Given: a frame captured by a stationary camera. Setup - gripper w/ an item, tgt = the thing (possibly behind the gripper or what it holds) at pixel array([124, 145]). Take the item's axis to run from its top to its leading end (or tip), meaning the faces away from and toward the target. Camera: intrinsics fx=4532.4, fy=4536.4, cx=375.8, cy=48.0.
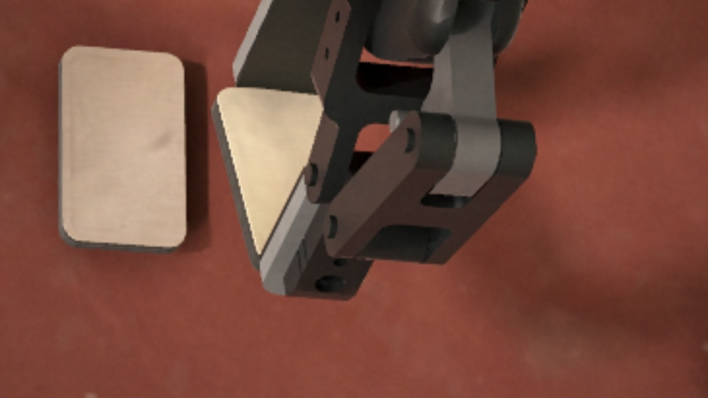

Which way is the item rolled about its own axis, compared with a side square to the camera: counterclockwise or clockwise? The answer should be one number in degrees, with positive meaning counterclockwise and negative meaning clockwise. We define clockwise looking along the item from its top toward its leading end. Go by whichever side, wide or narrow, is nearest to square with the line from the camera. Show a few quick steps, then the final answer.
Across its leading end, its midline runs from [230, 186] to [349, 188]
Square to the camera, that would run from [233, 156] to [346, 219]
So it's rolled about 36° counterclockwise
=> 36

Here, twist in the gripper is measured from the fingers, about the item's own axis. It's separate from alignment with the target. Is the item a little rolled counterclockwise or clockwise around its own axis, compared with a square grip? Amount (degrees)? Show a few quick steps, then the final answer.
Across its leading end, its midline runs from [230, 186] to [349, 188]
Square in the fingers, that would run from [228, 180] to [350, 194]
So it's rolled about 6° counterclockwise
=> counterclockwise, 6 deg

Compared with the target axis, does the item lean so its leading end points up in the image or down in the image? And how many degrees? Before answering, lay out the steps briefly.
Leading end at [289, 187]
10 mm back along its center line: [304, 160]
If it were straight, that would be at [301, 171]
The difference has a component of 11.5 px up in the image
At about 4.23 px/mm, that's 11.5 / 4.23 = 2.7 mm
Its top leans asin(2.7 / 10) = 16° that way, so its leading end points down in the image
=> down, 16 deg

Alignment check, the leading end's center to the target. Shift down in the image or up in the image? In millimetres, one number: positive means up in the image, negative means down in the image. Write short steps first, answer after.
Leading end at [289, 187], target at [124, 145]
Gap along the axis ≈ 33.5 mm
Pushed straight on, it lands at [252, 240]
Its miss has a component of 81.2 px down in the image
Scale that way ≈ 4.09 px/mm
Offset = 81.2 / 4.09 = 19.9 mm
=> 19.9

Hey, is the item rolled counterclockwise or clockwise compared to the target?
counterclockwise

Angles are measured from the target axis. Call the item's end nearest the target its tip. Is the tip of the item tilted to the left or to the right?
The tip is tilted to the left.

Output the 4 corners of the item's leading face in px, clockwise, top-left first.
[207, 99], [325, 102], [373, 276], [253, 276]

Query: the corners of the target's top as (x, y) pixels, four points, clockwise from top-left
[61, 42], [185, 53], [188, 249], [62, 240]
